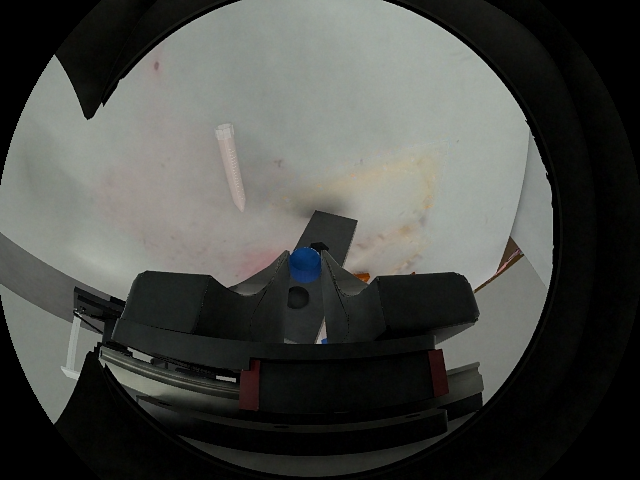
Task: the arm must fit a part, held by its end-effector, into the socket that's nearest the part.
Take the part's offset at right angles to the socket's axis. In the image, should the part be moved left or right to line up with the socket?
Left

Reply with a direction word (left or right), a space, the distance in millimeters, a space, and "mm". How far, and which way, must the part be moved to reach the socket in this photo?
left 10 mm
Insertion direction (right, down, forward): [-0.01, 0.66, 0.76]

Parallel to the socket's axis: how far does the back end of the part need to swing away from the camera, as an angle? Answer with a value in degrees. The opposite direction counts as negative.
0

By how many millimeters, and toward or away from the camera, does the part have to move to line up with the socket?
8 mm away from the camera.

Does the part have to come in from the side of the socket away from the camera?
No
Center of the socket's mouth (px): [296, 297]
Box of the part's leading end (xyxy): [289, 256, 321, 282]
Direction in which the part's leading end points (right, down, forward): [-0.01, 0.66, 0.75]
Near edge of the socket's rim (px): [298, 309]
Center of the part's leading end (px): [305, 269]
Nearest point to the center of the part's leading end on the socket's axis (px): [290, 261]
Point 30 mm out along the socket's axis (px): [293, 280]
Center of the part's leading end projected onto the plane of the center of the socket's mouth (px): [308, 303]
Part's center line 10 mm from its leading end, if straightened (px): [304, 260]
